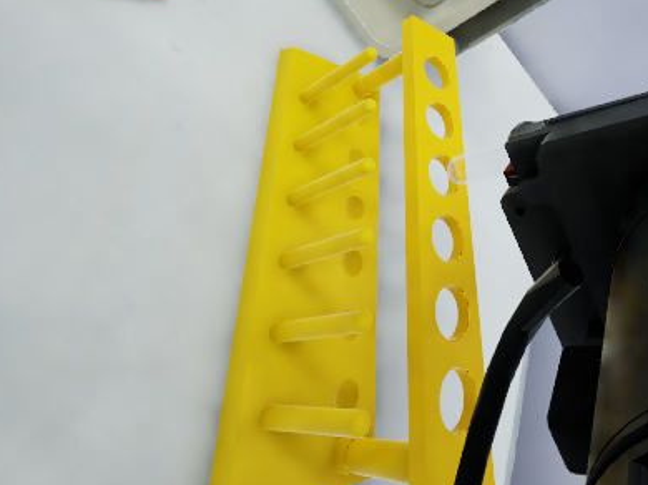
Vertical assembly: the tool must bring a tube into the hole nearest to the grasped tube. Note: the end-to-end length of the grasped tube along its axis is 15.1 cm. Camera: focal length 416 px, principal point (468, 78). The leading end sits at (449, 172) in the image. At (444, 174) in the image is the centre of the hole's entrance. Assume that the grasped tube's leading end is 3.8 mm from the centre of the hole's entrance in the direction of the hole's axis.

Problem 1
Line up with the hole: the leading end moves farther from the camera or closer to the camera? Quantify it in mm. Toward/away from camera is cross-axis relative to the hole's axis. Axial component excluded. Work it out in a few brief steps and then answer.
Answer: Leading end at (449, 172), hole at (444, 174)
Gap along the axis ≈ 3.8 mm
Pushed straight in, it lands at (444, 174)
Its miss has a component of 0.3 px farther from the camera
Scale that way ≈ 1.22 px/mm
Offset = 0.3 / 1.22 = 0.2 mm
=> 0.2 mm closer
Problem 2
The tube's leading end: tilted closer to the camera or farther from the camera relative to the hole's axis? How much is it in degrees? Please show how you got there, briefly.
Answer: If it were straight, the tube would be seen about 51° from end-on
It's seen about 56° from end-on
Its rear end leans 56 - 51 = 5° farther from the camera, so its leading end points closer to the camera
=> 5° closer
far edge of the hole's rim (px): (456, 170)
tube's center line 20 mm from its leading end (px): (481, 165)
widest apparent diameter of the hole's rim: 42 px
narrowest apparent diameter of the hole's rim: 27 px
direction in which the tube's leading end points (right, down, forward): [-0.83, 0.31, 0.47]
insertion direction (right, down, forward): [-0.75, 0.39, 0.53]
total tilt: 7°
